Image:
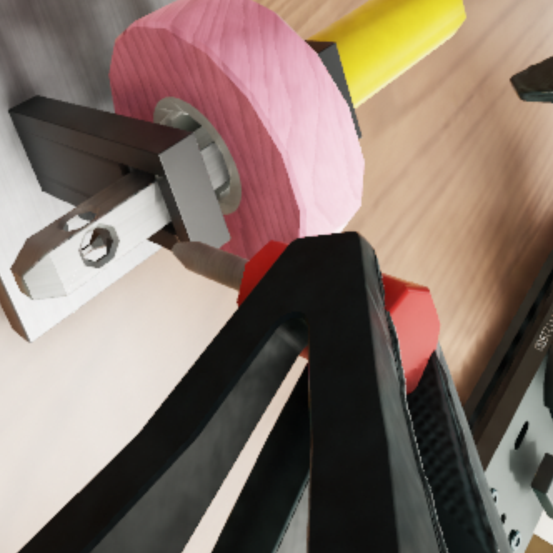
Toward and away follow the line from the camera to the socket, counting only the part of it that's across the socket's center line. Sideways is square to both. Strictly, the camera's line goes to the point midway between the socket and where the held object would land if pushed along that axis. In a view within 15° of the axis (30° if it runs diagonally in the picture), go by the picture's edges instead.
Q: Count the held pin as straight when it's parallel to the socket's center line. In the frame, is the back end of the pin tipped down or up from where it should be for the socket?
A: up
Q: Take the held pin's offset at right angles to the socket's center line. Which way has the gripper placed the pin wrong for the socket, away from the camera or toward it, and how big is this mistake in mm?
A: Away from the camera, 4.1 mm.
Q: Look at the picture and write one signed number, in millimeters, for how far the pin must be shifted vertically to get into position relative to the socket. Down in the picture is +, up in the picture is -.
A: +5.9 mm
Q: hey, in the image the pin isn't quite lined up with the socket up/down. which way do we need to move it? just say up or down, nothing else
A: down
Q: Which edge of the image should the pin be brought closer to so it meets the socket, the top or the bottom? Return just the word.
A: bottom
